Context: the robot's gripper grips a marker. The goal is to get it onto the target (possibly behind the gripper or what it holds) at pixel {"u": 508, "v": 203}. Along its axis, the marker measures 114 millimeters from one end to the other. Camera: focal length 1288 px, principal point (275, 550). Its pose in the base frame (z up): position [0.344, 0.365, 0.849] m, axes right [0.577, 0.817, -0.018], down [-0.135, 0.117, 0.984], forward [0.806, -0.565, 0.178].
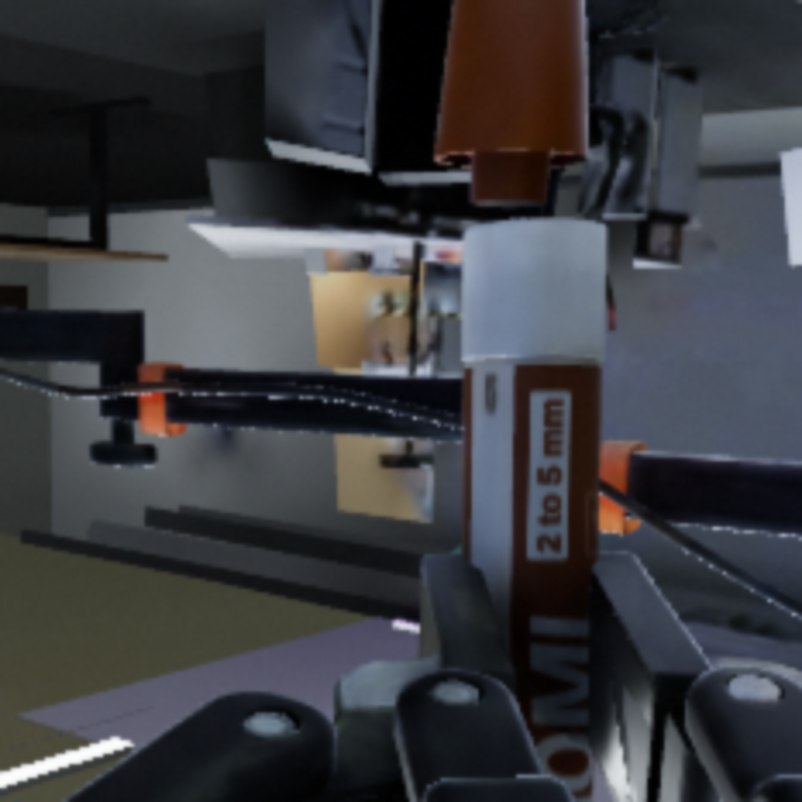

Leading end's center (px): (534, 229)
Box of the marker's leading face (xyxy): [463, 217, 606, 239]
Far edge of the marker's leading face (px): (533, 239)
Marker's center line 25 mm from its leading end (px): (531, 427)
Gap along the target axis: 2.7 mm
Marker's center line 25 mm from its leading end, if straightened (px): (524, 426)
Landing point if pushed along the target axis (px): (535, 207)
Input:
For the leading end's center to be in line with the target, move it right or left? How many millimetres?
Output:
3.4 mm left
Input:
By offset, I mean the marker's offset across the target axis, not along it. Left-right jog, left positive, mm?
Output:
3.4 mm
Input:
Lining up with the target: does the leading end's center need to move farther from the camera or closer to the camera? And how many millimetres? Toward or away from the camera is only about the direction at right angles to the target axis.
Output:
Hard to tell from this view: somewhere between 9.0 mm closer and 11.0 mm farther. I'd look again from closer, or from another side.
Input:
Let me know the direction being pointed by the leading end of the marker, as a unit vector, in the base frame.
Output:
[0.06, -0.07, -1.00]
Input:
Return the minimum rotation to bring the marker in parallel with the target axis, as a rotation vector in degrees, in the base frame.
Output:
[4, 3, 0]
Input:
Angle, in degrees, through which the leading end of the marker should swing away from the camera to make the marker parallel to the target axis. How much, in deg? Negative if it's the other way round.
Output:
-4.7
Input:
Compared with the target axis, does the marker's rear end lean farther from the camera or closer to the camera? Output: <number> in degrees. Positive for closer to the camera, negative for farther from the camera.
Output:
4.7
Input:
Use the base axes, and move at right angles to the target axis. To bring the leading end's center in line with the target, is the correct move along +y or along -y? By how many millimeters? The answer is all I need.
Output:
1.0 mm -y
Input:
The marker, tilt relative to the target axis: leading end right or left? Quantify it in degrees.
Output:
2.0° left
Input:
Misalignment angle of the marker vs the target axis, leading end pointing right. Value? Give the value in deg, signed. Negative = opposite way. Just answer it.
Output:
-2.0
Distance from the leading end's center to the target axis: 5.9 mm
